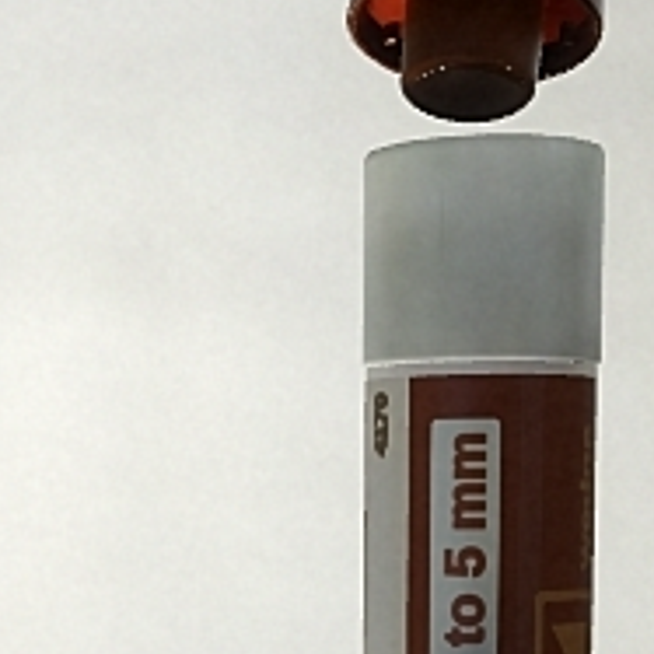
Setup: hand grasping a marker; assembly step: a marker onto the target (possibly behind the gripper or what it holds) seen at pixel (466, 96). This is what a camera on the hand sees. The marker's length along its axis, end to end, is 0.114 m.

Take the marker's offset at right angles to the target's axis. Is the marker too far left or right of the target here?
right
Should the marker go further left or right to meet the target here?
left
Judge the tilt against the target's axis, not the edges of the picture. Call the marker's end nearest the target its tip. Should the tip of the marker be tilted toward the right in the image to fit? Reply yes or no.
yes
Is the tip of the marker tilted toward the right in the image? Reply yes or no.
no
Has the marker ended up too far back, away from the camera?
Yes
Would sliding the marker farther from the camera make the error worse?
Yes
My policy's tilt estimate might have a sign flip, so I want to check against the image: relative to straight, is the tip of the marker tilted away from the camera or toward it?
The tip is tilted toward the camera.
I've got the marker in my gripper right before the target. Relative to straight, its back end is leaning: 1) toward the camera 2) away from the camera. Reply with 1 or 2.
2
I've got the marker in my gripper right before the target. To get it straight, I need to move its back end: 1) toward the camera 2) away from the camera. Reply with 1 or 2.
1
